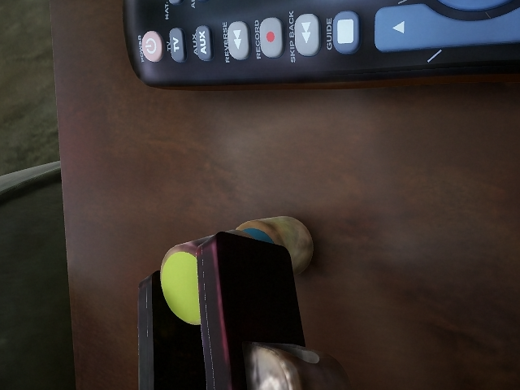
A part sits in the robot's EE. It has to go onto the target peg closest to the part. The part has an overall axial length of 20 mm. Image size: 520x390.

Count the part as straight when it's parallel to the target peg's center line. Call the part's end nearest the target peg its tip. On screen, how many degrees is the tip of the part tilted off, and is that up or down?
3°, up

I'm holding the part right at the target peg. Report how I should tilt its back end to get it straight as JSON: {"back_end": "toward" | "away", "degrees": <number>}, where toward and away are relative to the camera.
{"back_end": "toward", "degrees": 9}

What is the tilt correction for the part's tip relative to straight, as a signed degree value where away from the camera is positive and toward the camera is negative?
+9°

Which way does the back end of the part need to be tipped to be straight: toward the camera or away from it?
The back end needs to be tipped toward the camera.

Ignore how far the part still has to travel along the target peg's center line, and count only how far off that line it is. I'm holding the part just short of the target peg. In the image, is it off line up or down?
down

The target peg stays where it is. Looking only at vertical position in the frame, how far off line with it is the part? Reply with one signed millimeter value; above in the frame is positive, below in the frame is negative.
-1.7 mm
